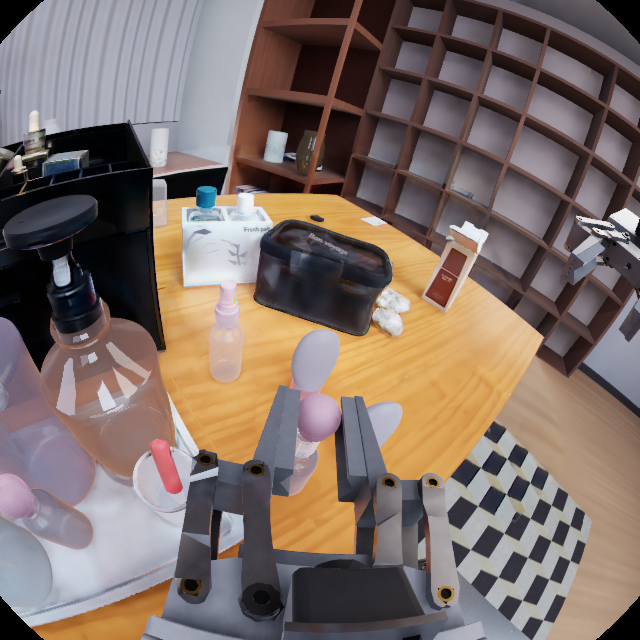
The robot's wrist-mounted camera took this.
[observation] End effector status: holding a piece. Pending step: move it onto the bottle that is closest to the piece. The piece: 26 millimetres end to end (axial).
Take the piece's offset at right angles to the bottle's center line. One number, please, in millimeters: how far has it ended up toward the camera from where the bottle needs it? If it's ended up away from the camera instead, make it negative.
-1.9 mm

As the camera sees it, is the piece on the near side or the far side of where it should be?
the far side

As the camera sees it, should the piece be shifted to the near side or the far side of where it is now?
the near side

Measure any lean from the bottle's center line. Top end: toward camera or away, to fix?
away

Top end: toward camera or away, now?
toward

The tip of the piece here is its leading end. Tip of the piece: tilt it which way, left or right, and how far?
3.1° to the left

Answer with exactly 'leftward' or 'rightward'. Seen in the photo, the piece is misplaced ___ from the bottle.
rightward
